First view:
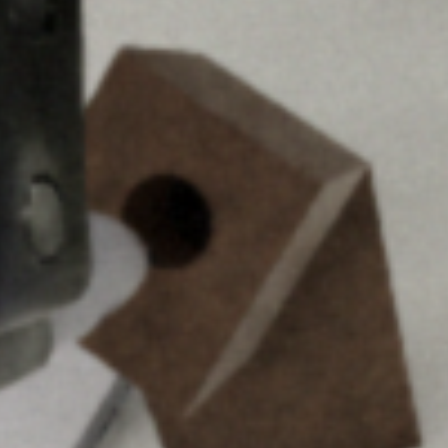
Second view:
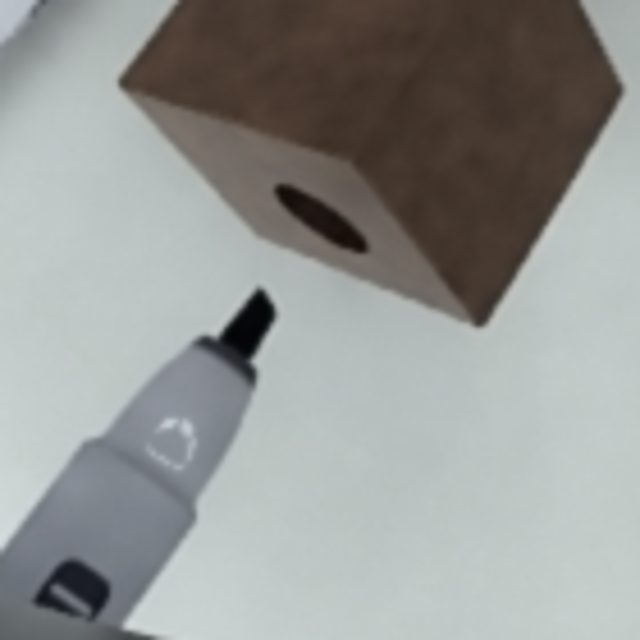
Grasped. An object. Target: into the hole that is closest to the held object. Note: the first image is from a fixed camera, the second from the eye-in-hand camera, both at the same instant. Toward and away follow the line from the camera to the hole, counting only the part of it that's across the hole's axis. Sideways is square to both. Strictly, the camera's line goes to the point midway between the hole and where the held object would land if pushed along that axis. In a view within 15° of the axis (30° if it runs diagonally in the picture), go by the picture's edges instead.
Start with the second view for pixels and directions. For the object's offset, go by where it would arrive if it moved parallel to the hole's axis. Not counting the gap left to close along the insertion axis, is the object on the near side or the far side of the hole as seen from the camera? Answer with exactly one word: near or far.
far

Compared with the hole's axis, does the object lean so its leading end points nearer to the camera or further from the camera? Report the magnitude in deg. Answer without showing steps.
Further, 5°

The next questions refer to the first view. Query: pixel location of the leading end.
(144, 254)

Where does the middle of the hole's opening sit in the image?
(166, 222)

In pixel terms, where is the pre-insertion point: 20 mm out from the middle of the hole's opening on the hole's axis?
(110, 242)

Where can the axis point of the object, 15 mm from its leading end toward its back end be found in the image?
(95, 263)

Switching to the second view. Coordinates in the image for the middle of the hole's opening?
(321, 219)

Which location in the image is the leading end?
(269, 298)

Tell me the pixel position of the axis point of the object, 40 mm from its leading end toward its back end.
(76, 568)

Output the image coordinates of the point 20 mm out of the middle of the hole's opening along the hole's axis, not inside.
(228, 354)

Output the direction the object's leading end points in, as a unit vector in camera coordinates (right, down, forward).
[0.58, -0.74, 0.34]

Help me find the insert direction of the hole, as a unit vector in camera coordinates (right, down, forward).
[0.58, -0.78, 0.25]

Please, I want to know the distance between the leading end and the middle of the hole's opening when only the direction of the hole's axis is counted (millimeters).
11.1 mm

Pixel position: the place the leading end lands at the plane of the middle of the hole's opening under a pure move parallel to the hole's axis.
(319, 225)

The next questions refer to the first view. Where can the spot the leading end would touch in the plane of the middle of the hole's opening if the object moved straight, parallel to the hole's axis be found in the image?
(173, 242)
